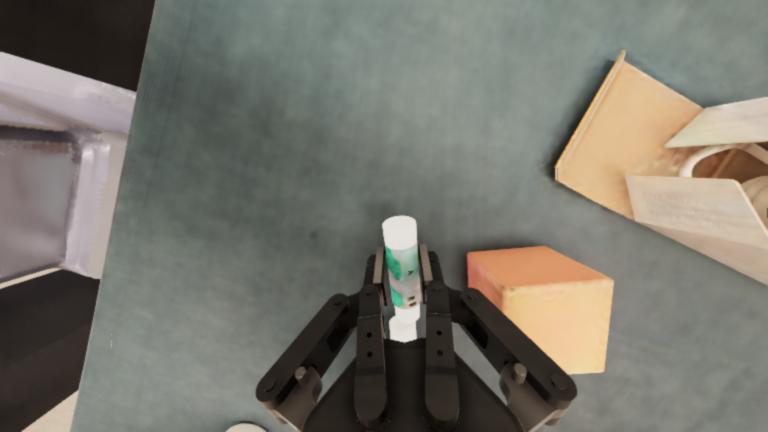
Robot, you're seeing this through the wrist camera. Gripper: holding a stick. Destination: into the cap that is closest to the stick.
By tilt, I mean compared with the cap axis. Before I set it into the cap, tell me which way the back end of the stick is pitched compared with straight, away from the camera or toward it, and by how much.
Toward the camera by 12°

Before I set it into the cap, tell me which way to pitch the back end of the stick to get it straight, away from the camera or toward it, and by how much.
Away from the camera by 12°

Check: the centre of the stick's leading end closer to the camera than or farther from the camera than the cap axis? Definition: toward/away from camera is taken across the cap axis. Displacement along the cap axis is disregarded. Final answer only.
closer

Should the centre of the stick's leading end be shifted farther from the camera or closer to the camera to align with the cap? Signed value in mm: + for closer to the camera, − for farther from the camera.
-11.3

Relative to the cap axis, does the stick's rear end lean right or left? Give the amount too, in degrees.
1° left

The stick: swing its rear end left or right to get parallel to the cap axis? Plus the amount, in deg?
1° right

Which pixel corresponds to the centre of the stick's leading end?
(407, 313)

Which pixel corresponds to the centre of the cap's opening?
(402, 322)

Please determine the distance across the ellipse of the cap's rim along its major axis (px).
23

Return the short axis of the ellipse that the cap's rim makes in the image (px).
15

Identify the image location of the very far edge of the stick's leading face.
(406, 304)

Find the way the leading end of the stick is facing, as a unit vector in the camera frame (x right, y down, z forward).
[0.11, 0.91, 0.41]

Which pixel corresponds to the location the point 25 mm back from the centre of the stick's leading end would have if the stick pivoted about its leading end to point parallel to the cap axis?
(405, 286)

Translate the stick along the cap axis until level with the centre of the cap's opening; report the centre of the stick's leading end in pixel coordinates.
(408, 330)
